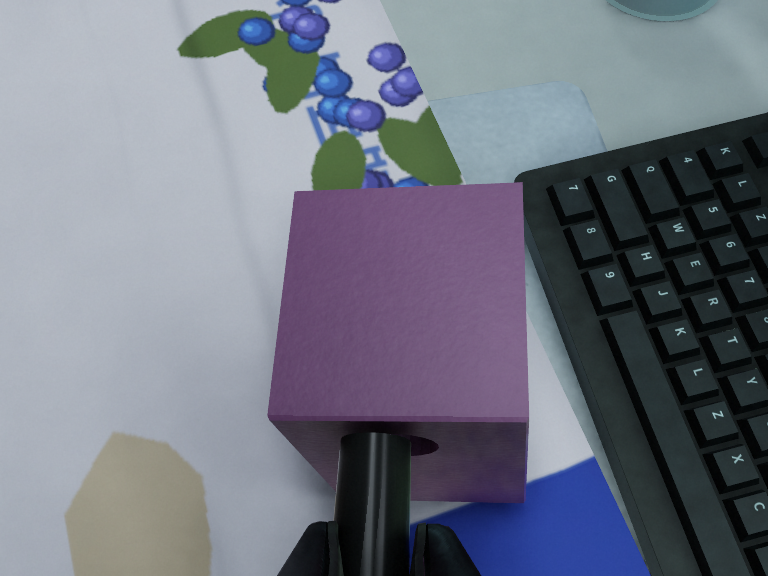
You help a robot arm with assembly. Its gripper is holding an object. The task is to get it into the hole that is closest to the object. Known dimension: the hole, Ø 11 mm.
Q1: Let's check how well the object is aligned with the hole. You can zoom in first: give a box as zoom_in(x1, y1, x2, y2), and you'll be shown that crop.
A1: zoom_in(230, 286, 520, 576)
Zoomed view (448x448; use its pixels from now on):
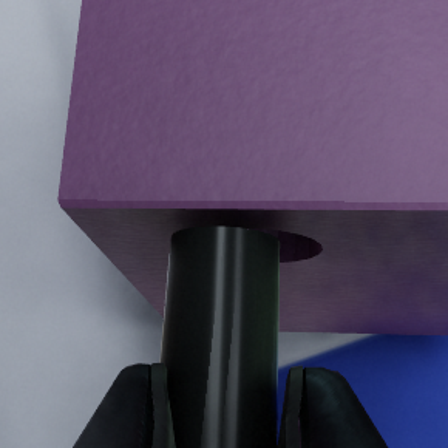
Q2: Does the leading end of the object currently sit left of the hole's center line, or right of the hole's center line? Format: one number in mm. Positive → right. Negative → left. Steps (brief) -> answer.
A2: Leading end at (225, 239), hole at (258, 246)
Gap along the axis ≈ 1.1 mm
Pushed straight in, it lands at (226, 226)
Its miss has a component of 33.7 px left
Scale that way ≈ 11.79 px/mm
Offset = 33.7 / 11.79 = 2.9 mm
Final answer: -2.9
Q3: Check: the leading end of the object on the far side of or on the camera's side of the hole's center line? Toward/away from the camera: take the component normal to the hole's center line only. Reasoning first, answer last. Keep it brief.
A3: Leading end at (225, 239), hole at (258, 246)
Gap along the axis ≈ 1.1 mm
Pushed straight in, it lands at (226, 226)
Its miss has a component of 18.1 px towards the camera
Scale that way ≈ 3.19 px/mm
Offset = 18.1 / 3.19 = 5.7 mm
Final answer: camera's side
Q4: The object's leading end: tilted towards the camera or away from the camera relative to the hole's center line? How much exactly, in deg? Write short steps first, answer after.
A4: If it were straight, the object would be seen about 75° from end-on
It's seen about 77° from end-on
Its tail end leans 77 - 75 = 2° away from the camera, so its leading end points towards the camera
Final answer: towards, 2 deg
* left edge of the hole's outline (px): (194, 243)
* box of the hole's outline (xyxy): [194, 228, 323, 262]
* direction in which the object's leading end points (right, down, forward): [0.05, -0.91, 0.41]
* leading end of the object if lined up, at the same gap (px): (258, 259)
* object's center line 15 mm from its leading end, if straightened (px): (214, 430)
